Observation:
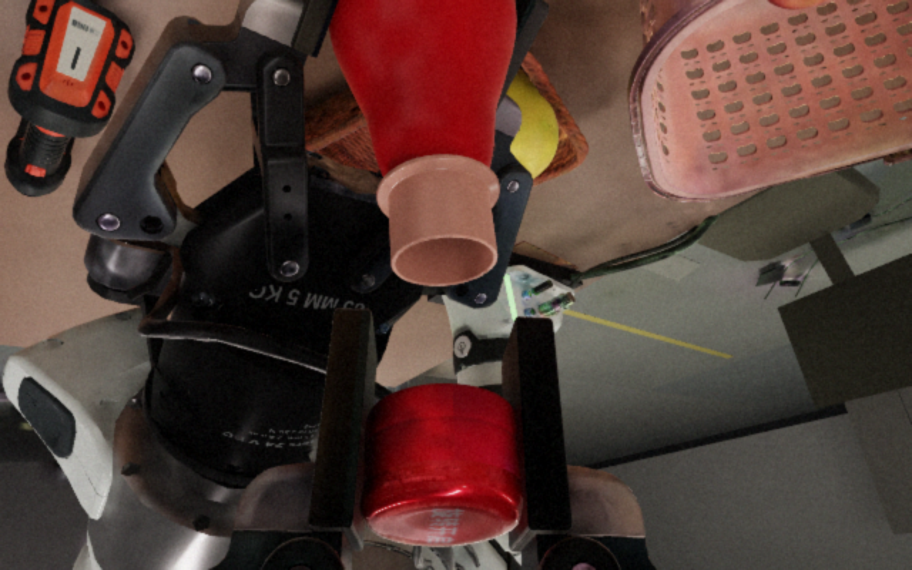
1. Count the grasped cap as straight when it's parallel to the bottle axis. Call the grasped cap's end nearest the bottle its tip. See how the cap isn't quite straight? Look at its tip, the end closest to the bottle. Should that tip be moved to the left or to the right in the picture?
Left
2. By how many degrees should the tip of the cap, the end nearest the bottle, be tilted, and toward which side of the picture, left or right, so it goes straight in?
2.5° to the left
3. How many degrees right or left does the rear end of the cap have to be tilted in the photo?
2.5° right.
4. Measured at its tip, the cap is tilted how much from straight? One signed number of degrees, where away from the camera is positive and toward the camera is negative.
+14.2°
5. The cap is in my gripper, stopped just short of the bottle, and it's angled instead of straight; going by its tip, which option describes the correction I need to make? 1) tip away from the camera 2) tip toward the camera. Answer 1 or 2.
2
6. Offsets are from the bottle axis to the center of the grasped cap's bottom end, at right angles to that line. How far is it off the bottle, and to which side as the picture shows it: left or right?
2.8 mm to the left
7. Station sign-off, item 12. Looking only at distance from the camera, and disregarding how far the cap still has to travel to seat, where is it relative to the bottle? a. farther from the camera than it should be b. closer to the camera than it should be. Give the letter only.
b
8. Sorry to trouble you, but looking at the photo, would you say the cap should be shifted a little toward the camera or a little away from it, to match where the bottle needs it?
away
